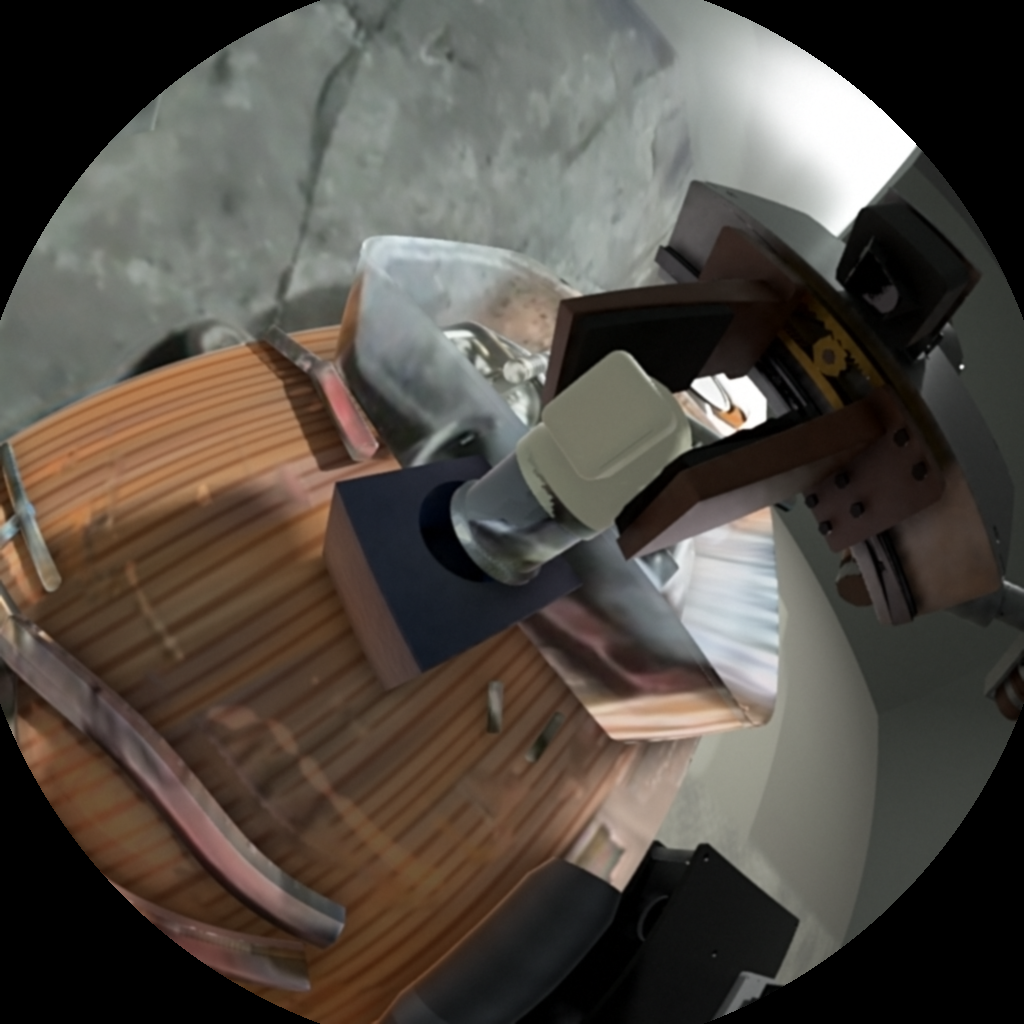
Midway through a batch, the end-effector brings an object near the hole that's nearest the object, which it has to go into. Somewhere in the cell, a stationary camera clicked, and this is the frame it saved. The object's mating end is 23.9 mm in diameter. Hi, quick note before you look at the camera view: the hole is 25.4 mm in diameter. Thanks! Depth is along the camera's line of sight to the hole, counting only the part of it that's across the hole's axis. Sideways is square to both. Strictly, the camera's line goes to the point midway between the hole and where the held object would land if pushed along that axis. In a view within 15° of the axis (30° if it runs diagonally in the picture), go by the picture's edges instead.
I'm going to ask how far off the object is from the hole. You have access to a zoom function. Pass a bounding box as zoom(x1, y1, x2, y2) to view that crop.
zoom(300, 270, 720, 690)
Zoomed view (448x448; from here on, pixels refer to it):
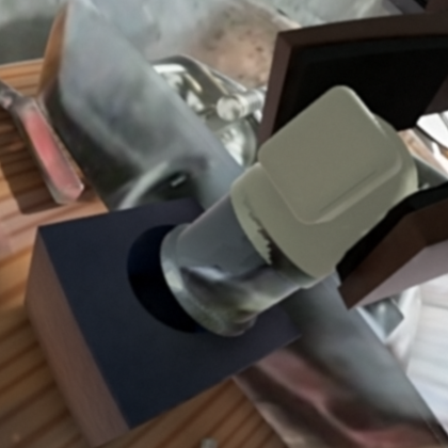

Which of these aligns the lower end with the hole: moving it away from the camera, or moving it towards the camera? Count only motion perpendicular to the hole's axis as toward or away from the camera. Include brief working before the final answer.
Lower end at x=209, y=280, hole at x=185, y=275
Gap along the axis ≈ 4.9 mm
Pushed straight in, it lands at x=198, y=291
Its miss has a component of 3.6 px towards the camera
Scale that way ≈ 3.8 px/mm
Offset = 3.6 / 3.8 = 0.9 mm
Answer: Away

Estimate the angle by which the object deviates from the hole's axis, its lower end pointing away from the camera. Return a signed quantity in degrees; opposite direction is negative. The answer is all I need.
-17

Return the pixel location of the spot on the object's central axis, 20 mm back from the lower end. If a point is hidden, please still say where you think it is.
x=288, y=222

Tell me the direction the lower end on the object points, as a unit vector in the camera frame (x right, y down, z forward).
[-0.71, 0.53, 0.47]

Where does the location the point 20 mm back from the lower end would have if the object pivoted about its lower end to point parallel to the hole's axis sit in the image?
x=266, y=221

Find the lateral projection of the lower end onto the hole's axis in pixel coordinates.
x=196, y=263
